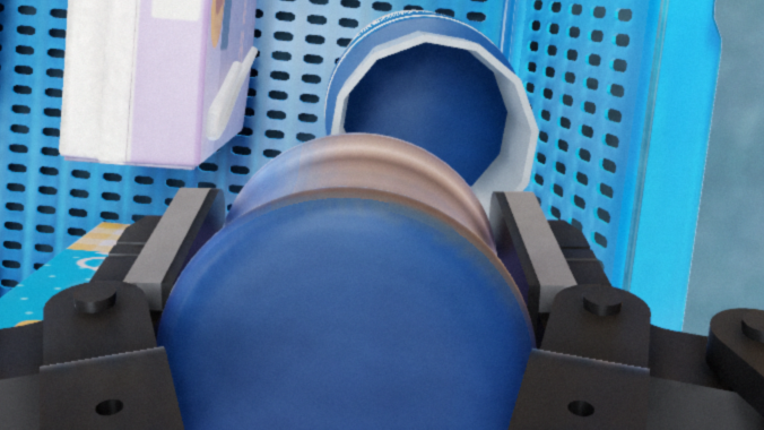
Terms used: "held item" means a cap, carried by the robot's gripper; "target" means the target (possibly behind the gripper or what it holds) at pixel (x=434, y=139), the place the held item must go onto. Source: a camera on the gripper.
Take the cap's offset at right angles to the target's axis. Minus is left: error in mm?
-14 mm
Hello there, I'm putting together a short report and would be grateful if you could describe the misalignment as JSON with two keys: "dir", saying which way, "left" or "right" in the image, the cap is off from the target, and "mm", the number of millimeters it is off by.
{"dir": "left", "mm": 14}
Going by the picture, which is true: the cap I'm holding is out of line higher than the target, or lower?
lower
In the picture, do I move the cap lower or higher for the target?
Move it higher in the picture.
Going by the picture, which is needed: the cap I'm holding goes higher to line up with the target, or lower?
higher
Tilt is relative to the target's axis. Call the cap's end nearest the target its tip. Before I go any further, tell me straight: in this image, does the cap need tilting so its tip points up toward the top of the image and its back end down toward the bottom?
No
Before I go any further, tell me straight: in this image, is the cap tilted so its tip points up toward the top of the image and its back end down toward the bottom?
Yes
